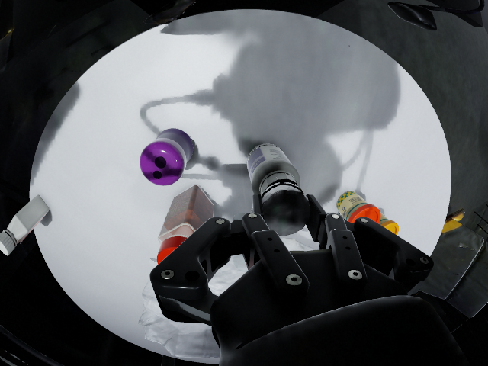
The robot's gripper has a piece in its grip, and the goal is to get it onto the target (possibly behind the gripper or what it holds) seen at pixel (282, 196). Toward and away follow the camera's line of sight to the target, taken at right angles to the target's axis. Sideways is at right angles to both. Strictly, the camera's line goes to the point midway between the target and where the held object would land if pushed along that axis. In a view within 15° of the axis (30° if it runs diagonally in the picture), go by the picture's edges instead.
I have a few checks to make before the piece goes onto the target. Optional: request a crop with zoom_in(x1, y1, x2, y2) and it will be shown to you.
zoom_in(230, 160, 330, 260)
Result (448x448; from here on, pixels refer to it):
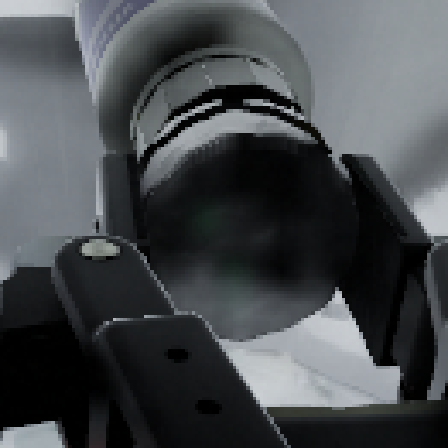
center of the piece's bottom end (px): (235, 205)
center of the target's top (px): (232, 163)
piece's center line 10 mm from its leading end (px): (245, 229)
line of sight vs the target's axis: 34°
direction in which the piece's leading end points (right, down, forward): [0.00, -0.29, 0.96]
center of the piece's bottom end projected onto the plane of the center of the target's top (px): (219, 168)
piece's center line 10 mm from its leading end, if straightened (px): (248, 237)
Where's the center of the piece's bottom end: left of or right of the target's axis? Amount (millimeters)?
2.7 mm left
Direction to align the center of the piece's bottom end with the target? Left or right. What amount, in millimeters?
2.7 mm right
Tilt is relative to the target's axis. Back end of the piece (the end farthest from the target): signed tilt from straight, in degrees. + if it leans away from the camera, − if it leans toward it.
-11°
